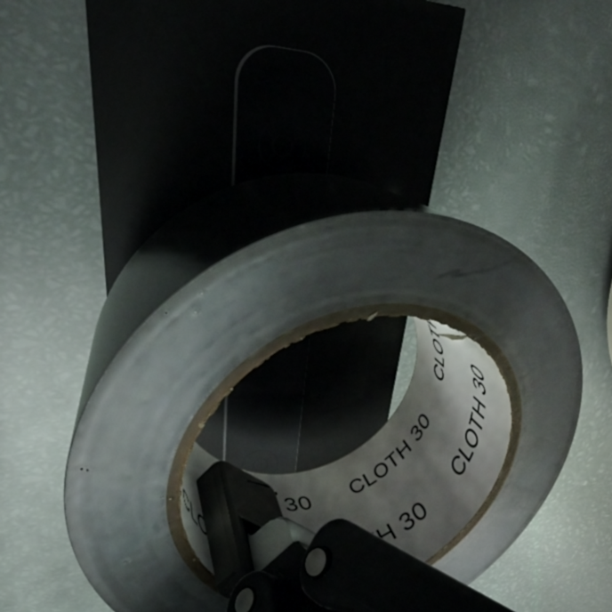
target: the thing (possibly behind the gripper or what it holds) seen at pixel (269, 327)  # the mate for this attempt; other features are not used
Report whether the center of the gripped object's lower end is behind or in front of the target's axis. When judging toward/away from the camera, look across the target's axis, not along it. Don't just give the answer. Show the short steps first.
Leading end at [303, 371], target at [269, 327]
Gap along the axis ≈ 24.9 mm
Pushed straight on, it lands at [289, 337]
Its miss has a component of 15.7 px away from the viewer
Scale that way ≈ 2.62 px/mm
Offset = 15.7 / 2.62 = 6.0 mm
Answer: Behind
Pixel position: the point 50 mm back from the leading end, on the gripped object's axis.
[362, 477]
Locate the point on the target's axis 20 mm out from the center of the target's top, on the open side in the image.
[278, 354]
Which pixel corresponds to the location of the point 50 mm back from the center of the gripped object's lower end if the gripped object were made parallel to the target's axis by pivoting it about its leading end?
[347, 481]
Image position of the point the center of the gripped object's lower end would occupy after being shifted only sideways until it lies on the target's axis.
[281, 361]
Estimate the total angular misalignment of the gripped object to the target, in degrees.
4°
